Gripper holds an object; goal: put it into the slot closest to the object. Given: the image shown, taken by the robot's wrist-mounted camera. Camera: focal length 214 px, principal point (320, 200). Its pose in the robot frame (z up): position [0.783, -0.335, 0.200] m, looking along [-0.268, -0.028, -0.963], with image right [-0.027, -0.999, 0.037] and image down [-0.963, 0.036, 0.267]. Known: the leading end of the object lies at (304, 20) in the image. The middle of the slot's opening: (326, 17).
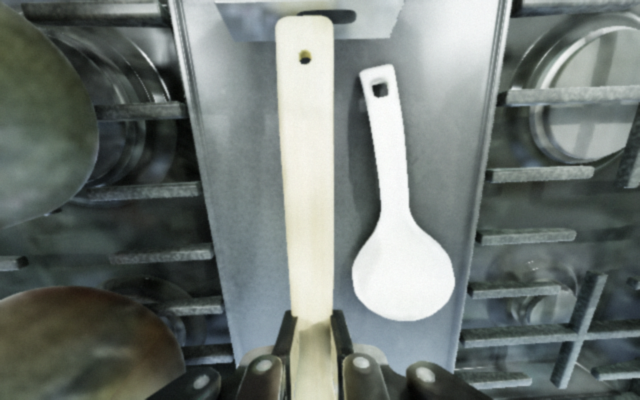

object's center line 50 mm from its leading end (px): (308, 132)
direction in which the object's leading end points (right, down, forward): [-0.03, -1.00, -0.06]
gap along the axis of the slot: 2.0 mm
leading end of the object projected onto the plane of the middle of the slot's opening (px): (304, 16)

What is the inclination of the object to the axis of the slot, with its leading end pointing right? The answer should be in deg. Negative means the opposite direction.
0

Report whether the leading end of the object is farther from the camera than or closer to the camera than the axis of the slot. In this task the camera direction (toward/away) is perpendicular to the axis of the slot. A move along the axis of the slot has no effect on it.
closer

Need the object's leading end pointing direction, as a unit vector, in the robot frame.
[0.98, 0.00, -0.21]

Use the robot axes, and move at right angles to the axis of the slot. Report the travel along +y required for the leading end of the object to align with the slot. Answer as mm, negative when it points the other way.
-10.3

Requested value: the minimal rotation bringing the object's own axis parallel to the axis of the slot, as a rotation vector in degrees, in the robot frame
[0, 6, 0]

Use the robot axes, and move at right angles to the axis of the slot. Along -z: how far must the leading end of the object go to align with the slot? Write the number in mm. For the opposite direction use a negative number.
+0.7

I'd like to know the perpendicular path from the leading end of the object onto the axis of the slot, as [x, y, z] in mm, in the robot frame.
[-0.2, -10.3, -0.7]

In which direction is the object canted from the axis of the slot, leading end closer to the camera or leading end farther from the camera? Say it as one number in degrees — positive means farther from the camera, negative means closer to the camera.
-6

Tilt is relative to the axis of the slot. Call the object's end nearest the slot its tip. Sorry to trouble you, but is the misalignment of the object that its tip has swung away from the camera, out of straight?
No
